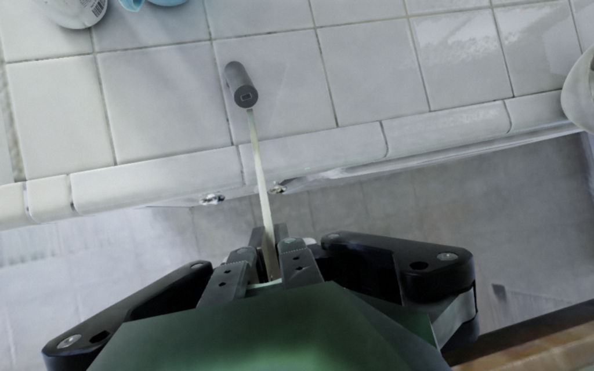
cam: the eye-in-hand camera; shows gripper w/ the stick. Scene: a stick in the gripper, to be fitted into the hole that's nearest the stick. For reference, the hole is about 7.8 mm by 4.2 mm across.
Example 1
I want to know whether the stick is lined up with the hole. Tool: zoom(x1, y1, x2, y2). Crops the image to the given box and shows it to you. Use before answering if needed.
zoom(200, 70, 300, 170)
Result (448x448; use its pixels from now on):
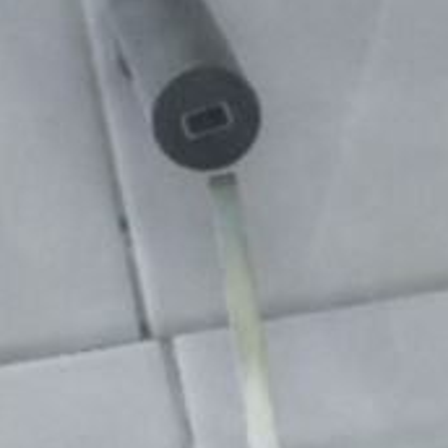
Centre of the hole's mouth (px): [207, 120]
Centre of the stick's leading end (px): [221, 177]
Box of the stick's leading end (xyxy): [207, 172, 235, 182]
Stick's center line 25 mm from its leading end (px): [235, 259]
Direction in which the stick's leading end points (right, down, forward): [-0.19, -0.72, 0.66]
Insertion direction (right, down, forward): [-0.30, -0.60, 0.74]
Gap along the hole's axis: 4.5 mm
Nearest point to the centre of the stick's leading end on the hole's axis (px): [211, 130]
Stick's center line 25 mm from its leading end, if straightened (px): [249, 239]
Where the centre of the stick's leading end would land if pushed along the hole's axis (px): [217, 166]

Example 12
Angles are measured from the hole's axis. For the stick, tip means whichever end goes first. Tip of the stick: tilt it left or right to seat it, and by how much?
Left by 8.2°

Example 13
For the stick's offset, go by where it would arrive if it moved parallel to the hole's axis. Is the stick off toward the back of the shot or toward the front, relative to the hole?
Toward the back

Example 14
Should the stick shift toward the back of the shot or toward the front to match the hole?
Toward the front

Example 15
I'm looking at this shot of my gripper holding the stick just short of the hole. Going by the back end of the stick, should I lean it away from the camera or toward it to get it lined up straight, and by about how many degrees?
Toward the camera, 5.8°
